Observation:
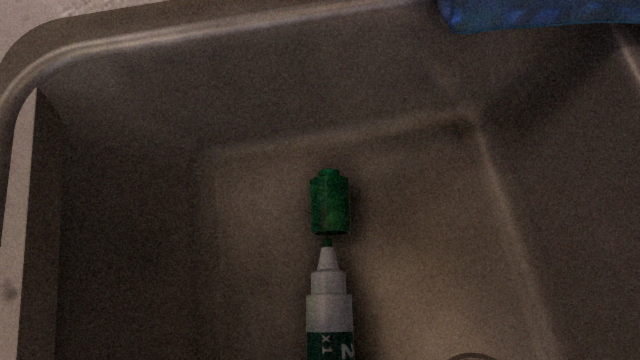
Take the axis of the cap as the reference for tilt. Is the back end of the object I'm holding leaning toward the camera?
Yes.

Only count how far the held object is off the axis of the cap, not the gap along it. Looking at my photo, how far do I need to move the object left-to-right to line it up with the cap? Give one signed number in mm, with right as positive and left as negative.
+1.7 mm

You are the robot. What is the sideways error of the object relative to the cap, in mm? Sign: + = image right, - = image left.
-1.7 mm

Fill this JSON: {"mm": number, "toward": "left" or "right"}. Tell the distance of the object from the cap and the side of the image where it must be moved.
{"mm": 1.7, "toward": "right"}
